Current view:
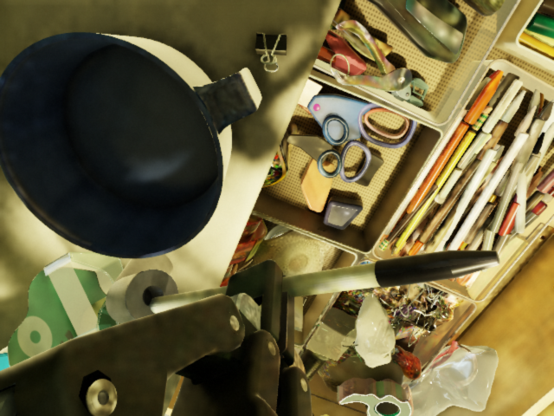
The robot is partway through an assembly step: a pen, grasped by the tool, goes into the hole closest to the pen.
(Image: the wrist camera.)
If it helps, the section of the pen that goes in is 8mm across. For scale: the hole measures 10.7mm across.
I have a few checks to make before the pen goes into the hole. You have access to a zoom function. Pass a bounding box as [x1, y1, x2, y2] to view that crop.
[100, 260, 200, 360]
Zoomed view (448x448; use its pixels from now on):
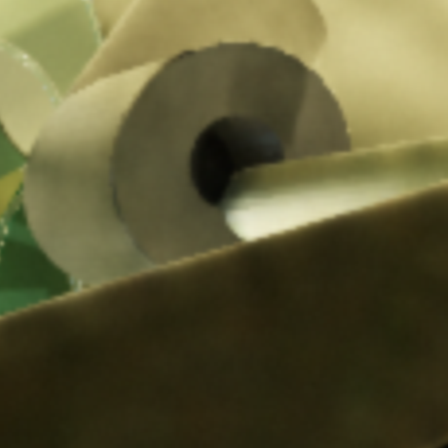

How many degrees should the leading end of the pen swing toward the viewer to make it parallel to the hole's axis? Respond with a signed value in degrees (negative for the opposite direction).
-18

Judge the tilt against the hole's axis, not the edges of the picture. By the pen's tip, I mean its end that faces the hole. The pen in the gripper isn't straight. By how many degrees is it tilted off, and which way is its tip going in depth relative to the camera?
18°, tip toward the camera
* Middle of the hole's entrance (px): (237, 162)

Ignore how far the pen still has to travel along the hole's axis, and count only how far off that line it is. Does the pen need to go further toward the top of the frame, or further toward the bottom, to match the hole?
Further toward the top

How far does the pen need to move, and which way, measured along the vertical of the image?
5 mm toward the top
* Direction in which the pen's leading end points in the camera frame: [-0.80, 0.23, 0.56]
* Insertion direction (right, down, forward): [-0.58, 0.23, 0.78]
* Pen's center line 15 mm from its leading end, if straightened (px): (302, 198)
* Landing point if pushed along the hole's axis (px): (241, 205)
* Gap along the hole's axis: 4 mm
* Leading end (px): (252, 204)
